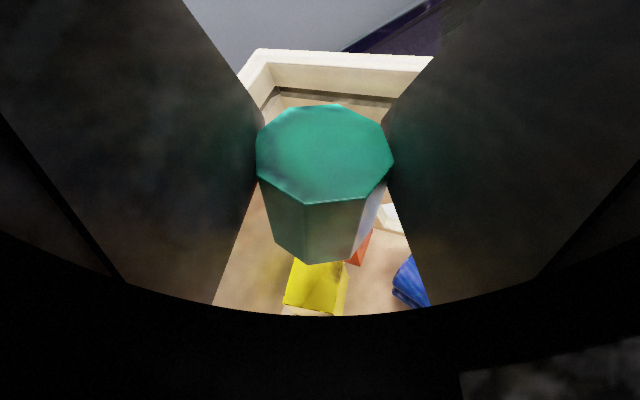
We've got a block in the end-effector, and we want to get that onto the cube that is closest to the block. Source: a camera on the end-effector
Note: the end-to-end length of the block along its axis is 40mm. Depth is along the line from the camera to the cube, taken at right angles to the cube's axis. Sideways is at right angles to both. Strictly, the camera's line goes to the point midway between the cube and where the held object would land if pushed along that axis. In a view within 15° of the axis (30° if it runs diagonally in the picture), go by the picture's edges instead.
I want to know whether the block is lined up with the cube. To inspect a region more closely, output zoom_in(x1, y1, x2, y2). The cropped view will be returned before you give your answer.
zoom_in(190, 90, 450, 350)
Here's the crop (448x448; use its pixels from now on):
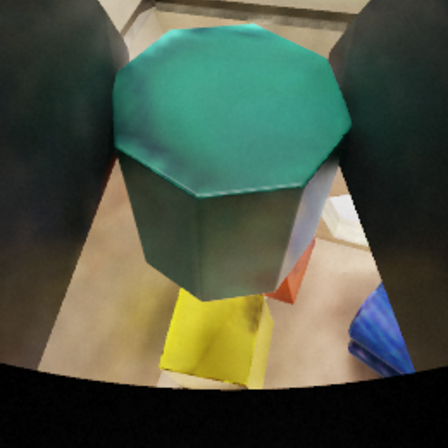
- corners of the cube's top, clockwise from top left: (181, 281), (264, 294), (246, 387), (156, 368)
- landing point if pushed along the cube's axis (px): (261, 308)
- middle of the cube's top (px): (211, 330)
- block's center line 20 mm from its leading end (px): (227, 170)
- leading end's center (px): (225, 221)

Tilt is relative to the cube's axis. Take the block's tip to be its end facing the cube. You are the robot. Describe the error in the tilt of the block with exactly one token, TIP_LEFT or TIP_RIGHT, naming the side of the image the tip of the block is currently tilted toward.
TIP_LEFT
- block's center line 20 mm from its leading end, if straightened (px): (205, 173)
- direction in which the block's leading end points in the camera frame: [-0.02, 0.56, 0.83]
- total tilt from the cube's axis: 13 degrees
